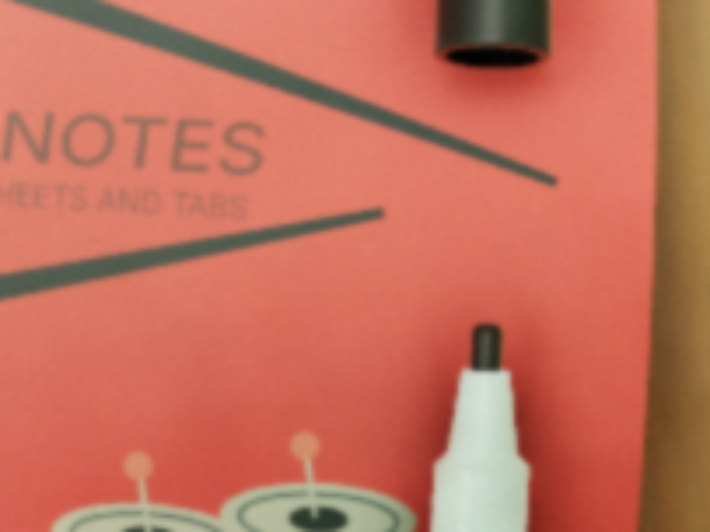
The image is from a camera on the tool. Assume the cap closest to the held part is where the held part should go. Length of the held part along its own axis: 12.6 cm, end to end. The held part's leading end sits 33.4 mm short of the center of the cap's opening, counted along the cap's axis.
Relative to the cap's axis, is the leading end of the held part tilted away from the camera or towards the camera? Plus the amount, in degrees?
0°

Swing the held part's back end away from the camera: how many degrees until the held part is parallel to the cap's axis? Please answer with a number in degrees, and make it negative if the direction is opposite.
0

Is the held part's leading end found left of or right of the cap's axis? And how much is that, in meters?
0.0004 m right

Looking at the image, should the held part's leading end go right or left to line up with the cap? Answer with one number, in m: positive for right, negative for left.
-0.0004
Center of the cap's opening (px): [492, 57]
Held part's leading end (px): [487, 323]
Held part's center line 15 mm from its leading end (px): [482, 442]
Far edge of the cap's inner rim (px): [492, 67]
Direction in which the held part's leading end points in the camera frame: [0.04, -1.00, 0.08]
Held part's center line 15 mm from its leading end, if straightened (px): [480, 441]
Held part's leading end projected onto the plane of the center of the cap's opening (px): [496, 61]
